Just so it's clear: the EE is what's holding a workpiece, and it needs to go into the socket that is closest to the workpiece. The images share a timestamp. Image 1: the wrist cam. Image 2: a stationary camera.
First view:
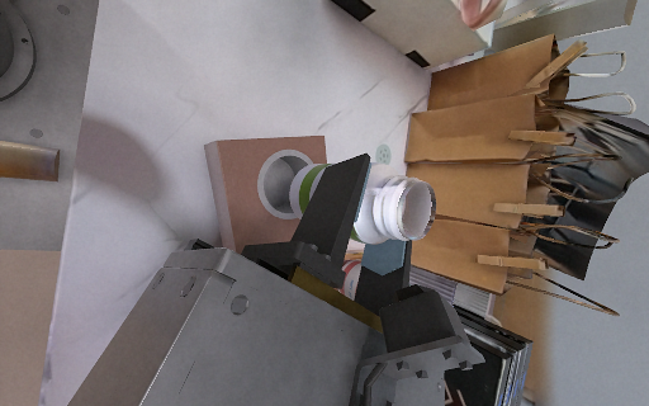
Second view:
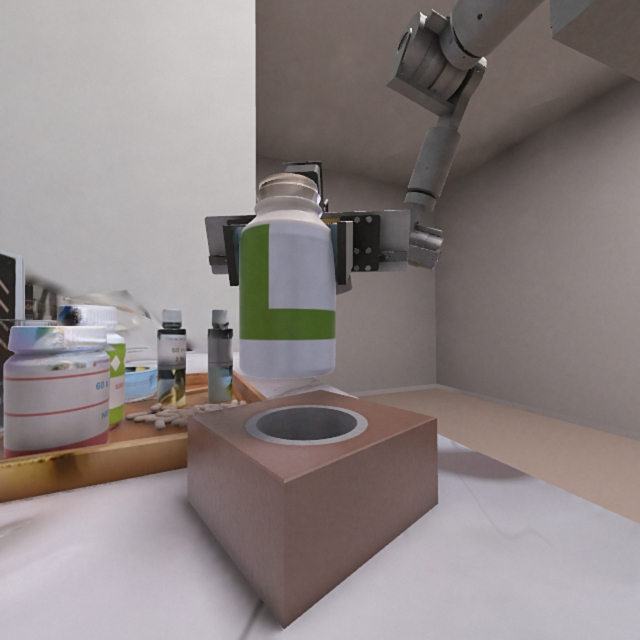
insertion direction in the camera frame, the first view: [-0.60, -0.12, 0.79]
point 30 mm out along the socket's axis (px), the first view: (309, 187)
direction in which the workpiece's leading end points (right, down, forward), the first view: [-0.59, -0.12, 0.80]
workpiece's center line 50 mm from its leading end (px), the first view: (356, 200)
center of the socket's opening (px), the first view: (291, 184)
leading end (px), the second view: (288, 371)
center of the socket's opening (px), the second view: (307, 421)
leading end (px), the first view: (314, 194)

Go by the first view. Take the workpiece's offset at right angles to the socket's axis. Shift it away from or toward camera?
Toward

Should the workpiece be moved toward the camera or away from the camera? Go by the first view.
toward the camera
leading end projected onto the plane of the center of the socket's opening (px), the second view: (288, 420)
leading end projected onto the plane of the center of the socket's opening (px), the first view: (298, 191)
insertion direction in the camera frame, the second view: [0.01, 1.00, -0.02]

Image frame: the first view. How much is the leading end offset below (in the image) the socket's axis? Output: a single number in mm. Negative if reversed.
5.0
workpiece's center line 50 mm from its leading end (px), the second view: (288, 275)
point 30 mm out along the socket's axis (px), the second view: (306, 362)
